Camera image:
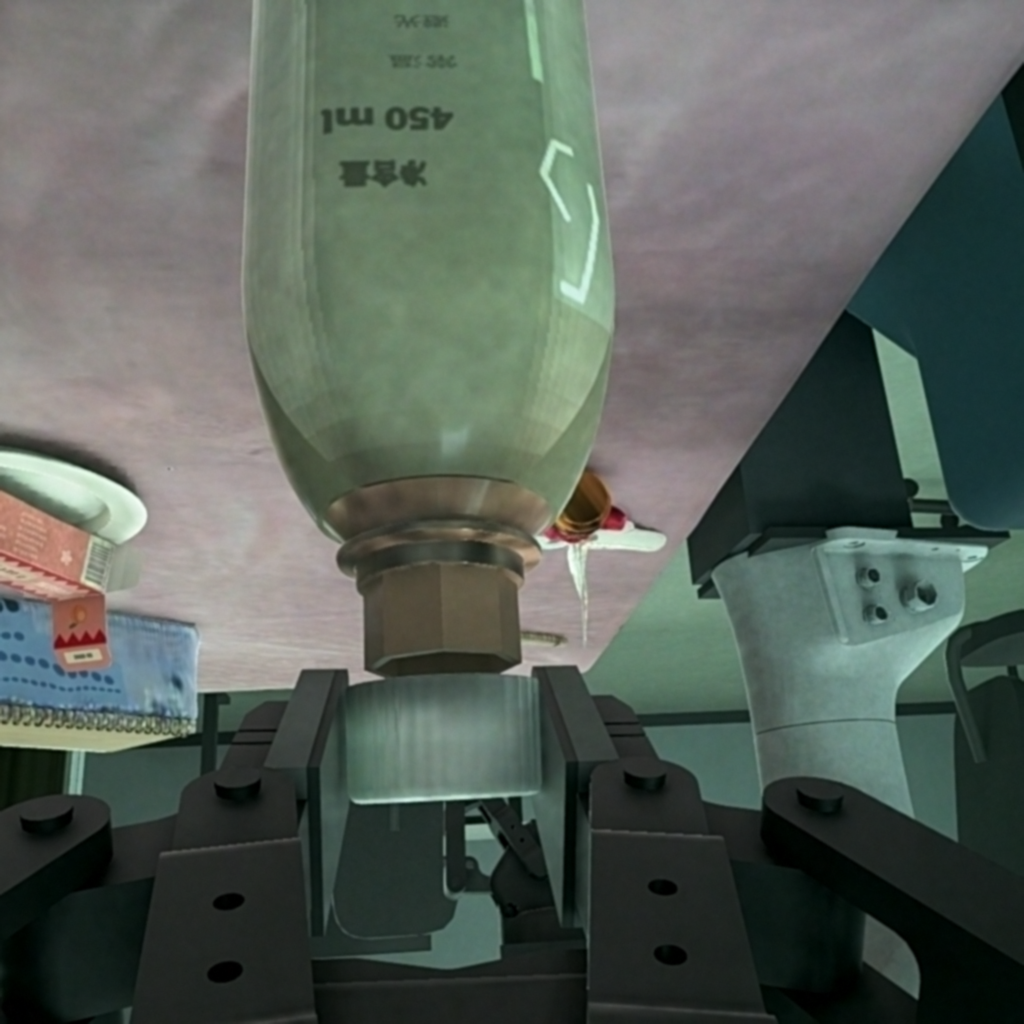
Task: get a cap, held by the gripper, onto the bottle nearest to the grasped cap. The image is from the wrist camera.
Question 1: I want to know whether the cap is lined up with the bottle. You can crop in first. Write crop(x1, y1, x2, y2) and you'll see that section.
crop(290, 530, 620, 860)
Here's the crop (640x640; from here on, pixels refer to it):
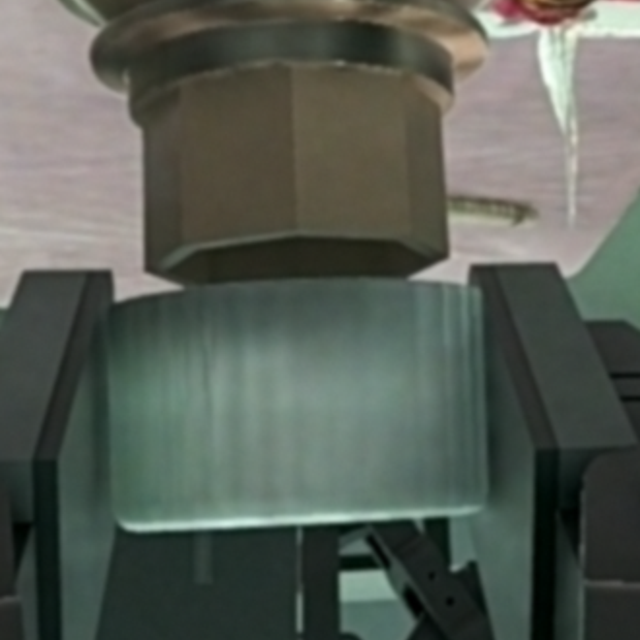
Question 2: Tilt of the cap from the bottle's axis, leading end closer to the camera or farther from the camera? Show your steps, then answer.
Leading end at (296, 299)
10 mm back along its center line: (300, 433)
If it were straight, that would be at (301, 432)
The difference has a component of 1.5 px farther from the camera
At about 1.71 px/mm, that's 1.5 / 1.71 = 0.9 mm
Its back end leans asin(0.9 / 10) = 5° that way, so its leading end points closer to the camera
Final answer: Closer
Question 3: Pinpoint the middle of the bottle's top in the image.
(298, 265)
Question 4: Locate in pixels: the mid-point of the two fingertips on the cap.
(293, 414)
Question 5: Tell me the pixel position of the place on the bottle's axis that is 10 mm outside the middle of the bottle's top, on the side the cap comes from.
(303, 396)
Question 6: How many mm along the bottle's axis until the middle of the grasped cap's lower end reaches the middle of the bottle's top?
2.7 mm
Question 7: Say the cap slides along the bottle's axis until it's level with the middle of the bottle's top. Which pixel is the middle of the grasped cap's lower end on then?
(295, 265)
